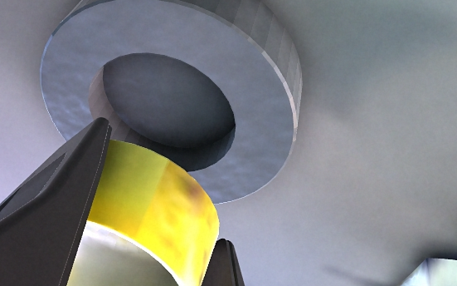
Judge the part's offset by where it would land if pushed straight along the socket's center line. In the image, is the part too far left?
No
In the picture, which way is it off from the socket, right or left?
right
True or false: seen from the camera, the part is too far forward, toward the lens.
True
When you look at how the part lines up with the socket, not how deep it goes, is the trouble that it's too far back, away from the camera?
No
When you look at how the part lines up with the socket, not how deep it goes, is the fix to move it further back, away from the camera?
Yes
